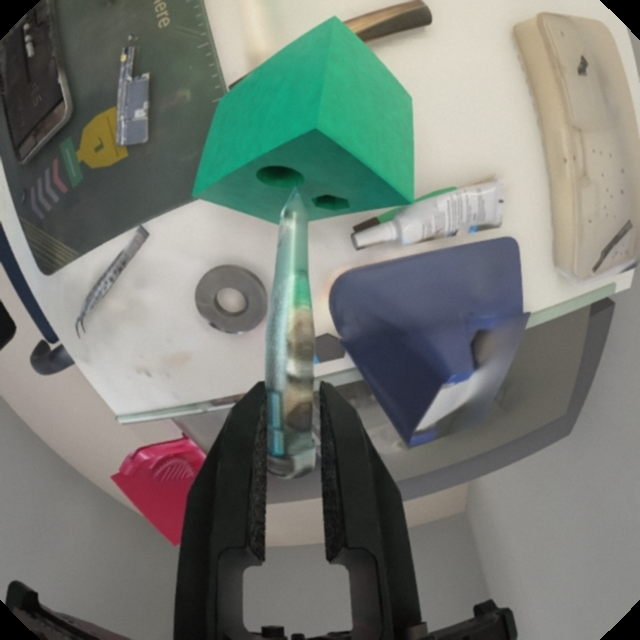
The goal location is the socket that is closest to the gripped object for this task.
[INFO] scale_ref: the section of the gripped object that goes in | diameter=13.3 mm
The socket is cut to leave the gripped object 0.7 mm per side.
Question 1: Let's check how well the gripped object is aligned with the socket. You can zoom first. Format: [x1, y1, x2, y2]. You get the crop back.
[210, 140, 420, 350]
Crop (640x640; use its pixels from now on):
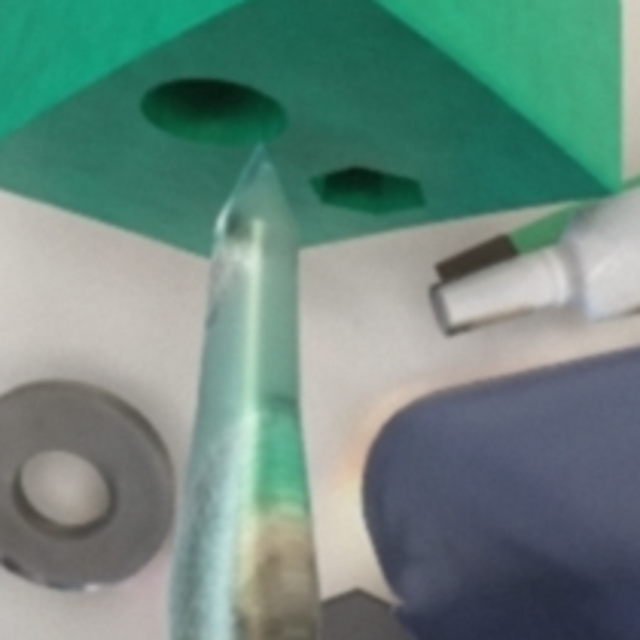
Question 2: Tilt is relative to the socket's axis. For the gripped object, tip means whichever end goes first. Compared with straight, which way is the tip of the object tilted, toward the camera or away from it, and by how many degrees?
Toward the camera, 5.8°
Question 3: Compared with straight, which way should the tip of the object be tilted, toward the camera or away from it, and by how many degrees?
Away from the camera, 5.8°
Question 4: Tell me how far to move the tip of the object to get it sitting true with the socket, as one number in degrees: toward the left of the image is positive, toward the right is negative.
-4.8°
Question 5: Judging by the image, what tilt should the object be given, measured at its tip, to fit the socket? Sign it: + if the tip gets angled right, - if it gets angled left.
4.8°
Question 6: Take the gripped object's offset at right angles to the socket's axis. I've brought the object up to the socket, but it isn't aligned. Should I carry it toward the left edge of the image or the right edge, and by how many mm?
The left edge, 5.0 mm
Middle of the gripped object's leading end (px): (261, 140)
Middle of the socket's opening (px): (214, 114)
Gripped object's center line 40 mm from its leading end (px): (244, 548)
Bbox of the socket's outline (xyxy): [140, 78, 287, 145]
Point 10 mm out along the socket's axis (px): (199, 205)
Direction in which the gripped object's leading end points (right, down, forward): [0.04, -0.99, -0.12]
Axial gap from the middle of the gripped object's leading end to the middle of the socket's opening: 2.5 mm
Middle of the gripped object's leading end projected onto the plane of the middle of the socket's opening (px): (264, 118)
